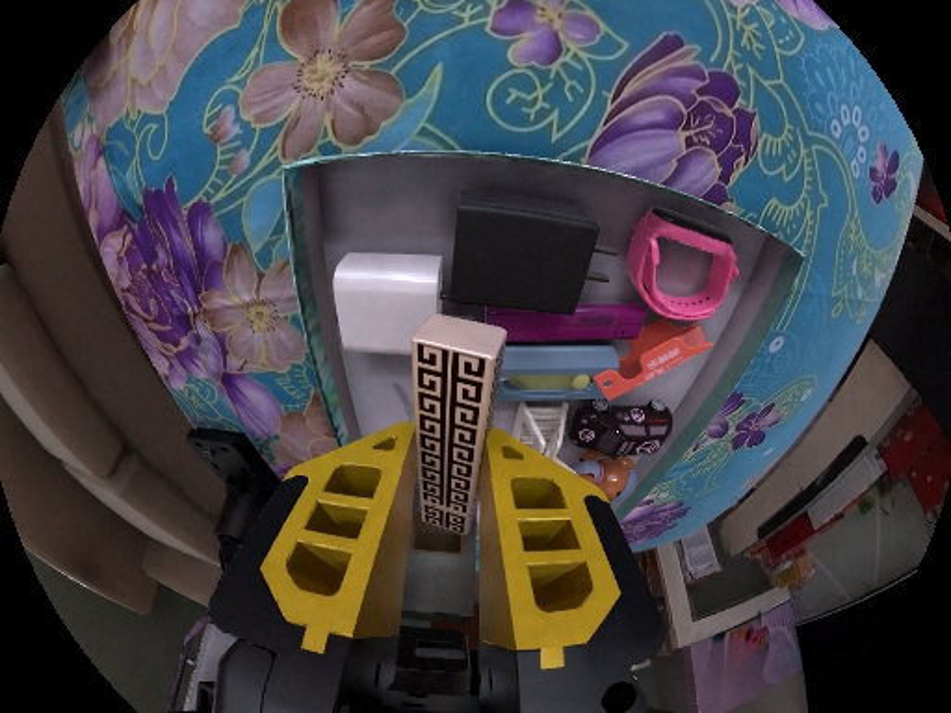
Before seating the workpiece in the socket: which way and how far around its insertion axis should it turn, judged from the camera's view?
counterclockwise 15.1°
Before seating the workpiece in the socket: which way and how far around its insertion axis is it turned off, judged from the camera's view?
clockwise 15.1°
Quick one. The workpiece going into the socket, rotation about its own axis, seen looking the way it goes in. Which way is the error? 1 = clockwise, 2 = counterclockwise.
1
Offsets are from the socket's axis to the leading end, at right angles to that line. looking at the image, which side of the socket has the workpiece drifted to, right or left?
right
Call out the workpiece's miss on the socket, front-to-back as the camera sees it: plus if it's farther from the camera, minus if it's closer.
+3.3 mm
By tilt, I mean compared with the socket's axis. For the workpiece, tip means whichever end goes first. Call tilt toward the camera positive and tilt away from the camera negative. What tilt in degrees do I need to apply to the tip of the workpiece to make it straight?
-5.1°
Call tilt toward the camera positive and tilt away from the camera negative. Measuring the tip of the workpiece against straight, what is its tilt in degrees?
+5.1°
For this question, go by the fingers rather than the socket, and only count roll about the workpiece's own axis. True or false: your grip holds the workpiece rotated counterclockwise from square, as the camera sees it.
False
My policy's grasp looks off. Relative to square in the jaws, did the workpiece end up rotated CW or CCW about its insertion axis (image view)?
CW
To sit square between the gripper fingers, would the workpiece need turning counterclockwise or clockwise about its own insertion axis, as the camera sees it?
Counterclockwise
